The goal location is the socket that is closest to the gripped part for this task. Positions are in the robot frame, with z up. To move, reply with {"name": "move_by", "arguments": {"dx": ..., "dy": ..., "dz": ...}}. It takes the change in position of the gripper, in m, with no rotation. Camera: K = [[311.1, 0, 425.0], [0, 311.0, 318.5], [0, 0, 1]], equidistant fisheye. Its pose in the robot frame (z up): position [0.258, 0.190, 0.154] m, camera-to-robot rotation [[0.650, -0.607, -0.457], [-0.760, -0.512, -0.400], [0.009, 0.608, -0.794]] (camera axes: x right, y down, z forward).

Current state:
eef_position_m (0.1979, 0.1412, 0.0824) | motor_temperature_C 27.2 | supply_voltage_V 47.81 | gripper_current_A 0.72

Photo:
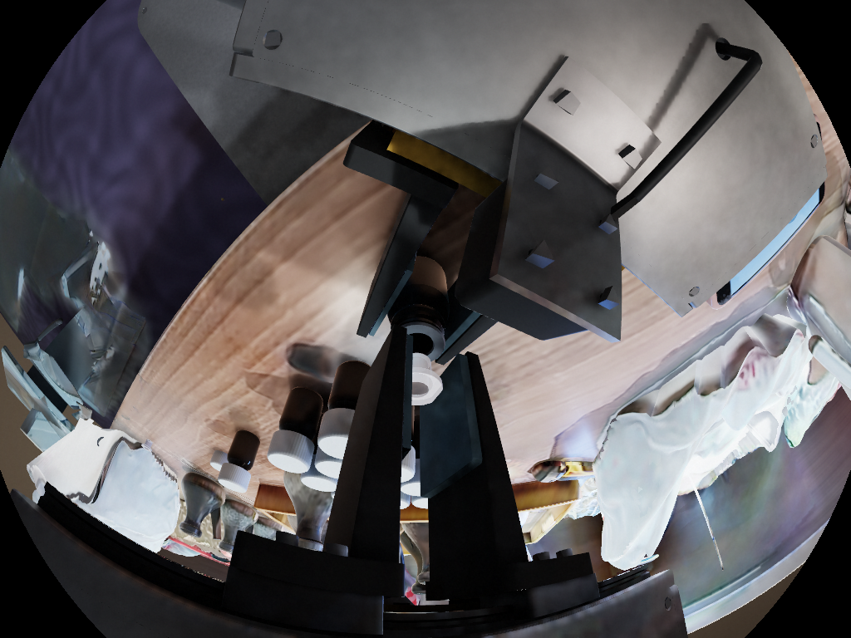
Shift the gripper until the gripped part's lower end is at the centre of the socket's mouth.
{"name": "move_by", "arguments": {"dx": 0.0048, "dy": 0.0036, "dz": -0.0024}}
